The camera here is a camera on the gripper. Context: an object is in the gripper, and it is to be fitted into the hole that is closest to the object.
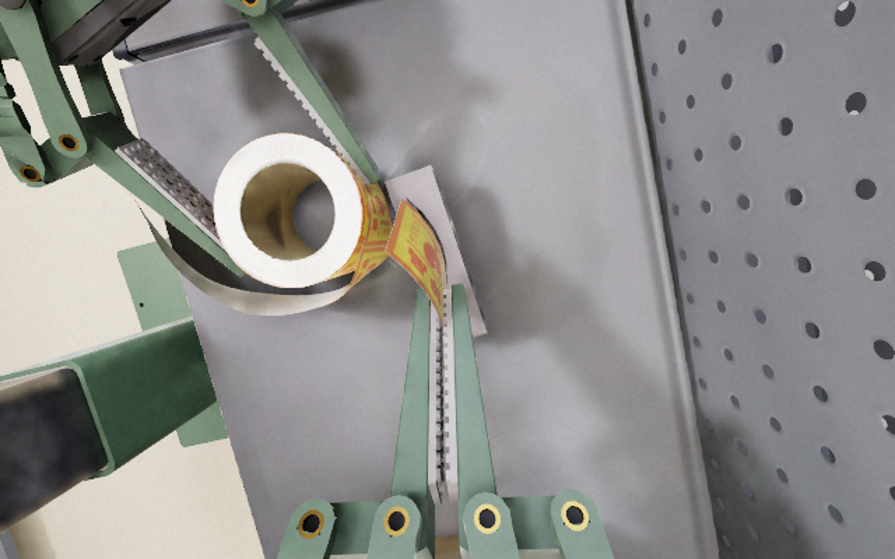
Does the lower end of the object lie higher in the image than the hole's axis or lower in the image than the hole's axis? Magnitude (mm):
higher, 0.5 mm
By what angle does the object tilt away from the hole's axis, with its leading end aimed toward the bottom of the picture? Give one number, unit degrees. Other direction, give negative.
-23
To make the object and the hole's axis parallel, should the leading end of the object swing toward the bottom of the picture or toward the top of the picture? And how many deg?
down, 23°
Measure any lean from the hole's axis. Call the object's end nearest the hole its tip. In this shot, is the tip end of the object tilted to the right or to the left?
It's tilted to the left.
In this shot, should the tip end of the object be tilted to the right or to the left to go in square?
It should be tilted to the right.
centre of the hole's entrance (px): (433, 248)
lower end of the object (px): (432, 248)
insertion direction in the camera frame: [0.06, -0.12, 0.99]
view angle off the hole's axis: 6°
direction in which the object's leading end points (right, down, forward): [0.00, -0.49, 0.87]
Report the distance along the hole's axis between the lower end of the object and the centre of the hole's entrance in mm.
Can't tell exactly when looking along the axis: about 1 to 21 mm. A look from the side would settle it.
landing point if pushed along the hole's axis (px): (434, 247)
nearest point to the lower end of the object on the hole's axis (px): (431, 249)
